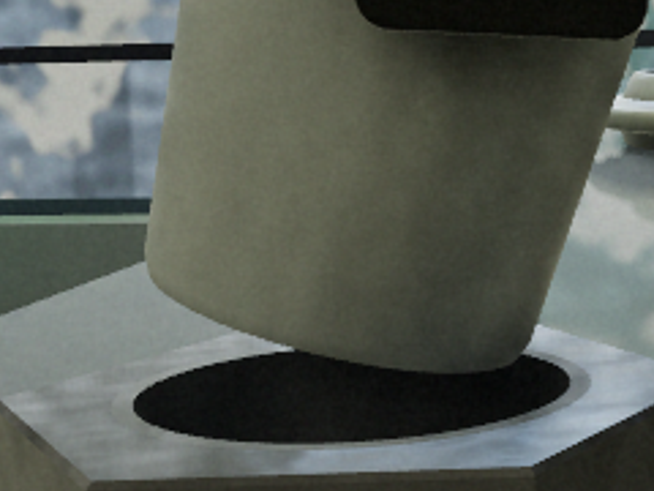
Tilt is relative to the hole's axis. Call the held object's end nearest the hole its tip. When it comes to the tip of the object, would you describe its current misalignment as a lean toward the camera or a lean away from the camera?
Away

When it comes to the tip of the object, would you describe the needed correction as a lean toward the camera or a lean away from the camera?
Toward

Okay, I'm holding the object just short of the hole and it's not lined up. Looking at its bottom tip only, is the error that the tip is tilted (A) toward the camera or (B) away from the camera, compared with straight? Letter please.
B

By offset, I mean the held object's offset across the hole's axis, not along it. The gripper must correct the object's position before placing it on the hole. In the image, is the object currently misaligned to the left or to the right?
To the left

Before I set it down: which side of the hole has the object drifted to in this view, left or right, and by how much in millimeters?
Left, 1 millimeter

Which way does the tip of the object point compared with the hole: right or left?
Left

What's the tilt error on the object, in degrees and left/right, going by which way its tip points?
15.4° left

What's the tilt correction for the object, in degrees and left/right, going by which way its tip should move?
15.4° right

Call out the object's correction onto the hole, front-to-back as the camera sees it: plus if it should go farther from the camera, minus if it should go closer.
-3 mm

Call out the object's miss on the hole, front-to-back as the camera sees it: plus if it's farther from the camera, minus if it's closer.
+3 mm

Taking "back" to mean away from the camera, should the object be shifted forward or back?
forward
